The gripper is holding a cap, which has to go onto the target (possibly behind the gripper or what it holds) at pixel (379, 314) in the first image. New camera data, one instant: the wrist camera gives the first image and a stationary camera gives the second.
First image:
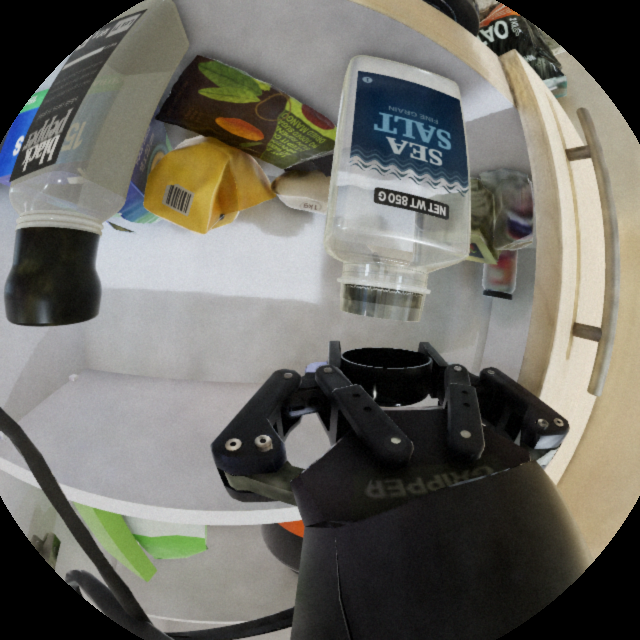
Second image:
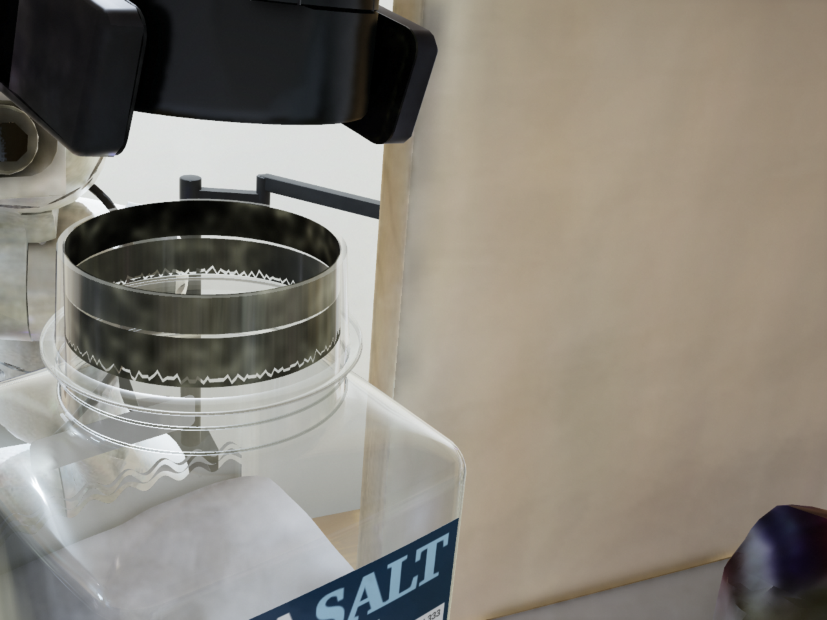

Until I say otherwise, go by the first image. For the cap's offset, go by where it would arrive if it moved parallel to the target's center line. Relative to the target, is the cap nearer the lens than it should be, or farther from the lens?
Nearer
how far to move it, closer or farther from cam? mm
farther, 6 mm
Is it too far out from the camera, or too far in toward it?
Too far in toward the camera, 6 mm.
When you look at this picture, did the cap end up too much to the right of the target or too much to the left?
right
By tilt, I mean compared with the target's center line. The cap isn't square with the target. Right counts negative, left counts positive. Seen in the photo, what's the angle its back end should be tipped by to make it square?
6.1°
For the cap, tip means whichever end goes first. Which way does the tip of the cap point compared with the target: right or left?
Left
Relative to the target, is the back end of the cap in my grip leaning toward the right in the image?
Yes
